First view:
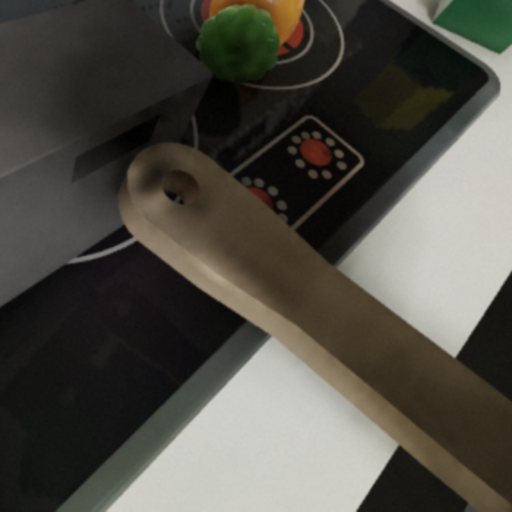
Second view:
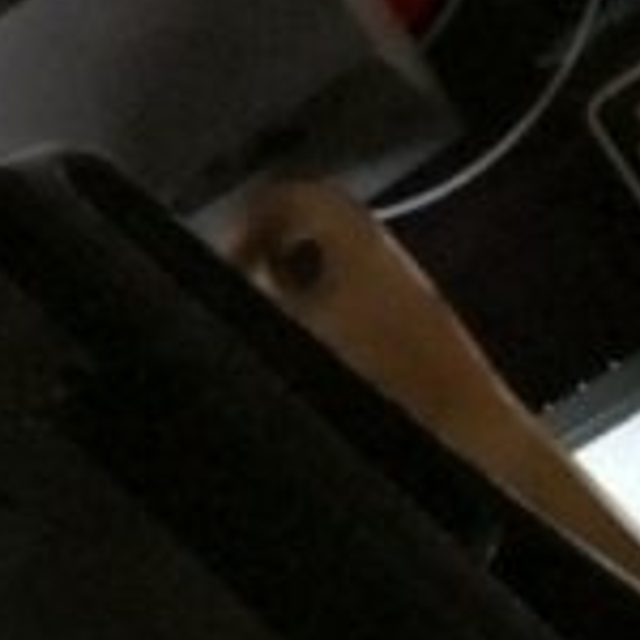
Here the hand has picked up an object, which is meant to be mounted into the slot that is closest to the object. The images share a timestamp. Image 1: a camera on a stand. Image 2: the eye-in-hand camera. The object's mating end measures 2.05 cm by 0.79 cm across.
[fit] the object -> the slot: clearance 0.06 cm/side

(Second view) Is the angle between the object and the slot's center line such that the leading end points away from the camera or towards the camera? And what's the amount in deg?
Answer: 1° away
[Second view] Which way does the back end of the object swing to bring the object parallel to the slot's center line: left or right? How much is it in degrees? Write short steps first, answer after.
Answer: Leading end at (253,206)
30 mm back along its center line: (408,378)
If it were straight, that would be at (368,409)
The difference has a component of 49.8 px right
At about 8.18 px/mm, that's 49.8 / 8.18 = 6.1 mm
Its back end leans asin(6.1 / 30) = 12° that way, so its leading end points left
Final answer: 12° left
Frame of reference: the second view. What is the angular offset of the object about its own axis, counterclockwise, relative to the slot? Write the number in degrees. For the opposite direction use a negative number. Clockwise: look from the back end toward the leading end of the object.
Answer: 1
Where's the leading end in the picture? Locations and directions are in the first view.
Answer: (133,164)
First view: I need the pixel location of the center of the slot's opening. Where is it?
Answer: (116,148)
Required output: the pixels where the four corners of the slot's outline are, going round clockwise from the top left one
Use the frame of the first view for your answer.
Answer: (75,156), (160,114), (149,141), (70,183)
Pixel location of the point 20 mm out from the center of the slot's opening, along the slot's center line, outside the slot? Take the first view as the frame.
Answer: (183,221)
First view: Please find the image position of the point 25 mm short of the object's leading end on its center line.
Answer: (236,247)
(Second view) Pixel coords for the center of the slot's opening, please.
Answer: (234,174)
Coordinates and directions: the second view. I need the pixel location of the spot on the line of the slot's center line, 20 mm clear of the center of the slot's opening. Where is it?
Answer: (309,305)
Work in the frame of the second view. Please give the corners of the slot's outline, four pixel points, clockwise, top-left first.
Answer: (152,216), (291,123), (313,134), (181,222)
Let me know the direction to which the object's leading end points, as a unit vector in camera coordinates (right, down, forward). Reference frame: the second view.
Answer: [-0.68, -0.70, 0.22]
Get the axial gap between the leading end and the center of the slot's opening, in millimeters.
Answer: 5.1
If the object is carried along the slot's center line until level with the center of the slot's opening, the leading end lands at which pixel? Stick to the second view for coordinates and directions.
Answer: (234,173)
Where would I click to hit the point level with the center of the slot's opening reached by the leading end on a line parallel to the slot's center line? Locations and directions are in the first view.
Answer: (118,146)
